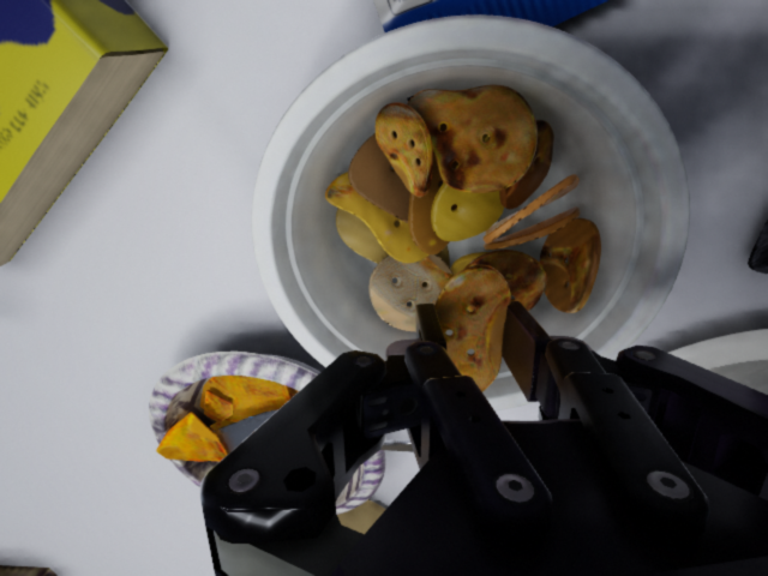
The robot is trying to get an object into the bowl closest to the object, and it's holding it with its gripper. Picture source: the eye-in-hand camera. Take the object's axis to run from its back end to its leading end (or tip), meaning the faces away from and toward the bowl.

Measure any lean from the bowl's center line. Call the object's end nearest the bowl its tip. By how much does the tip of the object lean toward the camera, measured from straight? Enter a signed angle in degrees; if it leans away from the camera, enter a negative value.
-9°

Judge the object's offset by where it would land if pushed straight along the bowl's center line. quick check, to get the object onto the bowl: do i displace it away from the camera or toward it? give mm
toward the camera, 28 mm

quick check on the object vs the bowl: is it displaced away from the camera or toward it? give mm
away from the camera, 28 mm

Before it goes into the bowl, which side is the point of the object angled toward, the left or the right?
It's angled toward the left.

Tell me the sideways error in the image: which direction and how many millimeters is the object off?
Right, 4 mm

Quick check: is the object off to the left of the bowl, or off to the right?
It's off to the right.

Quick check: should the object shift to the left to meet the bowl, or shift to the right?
It should shift to the left.
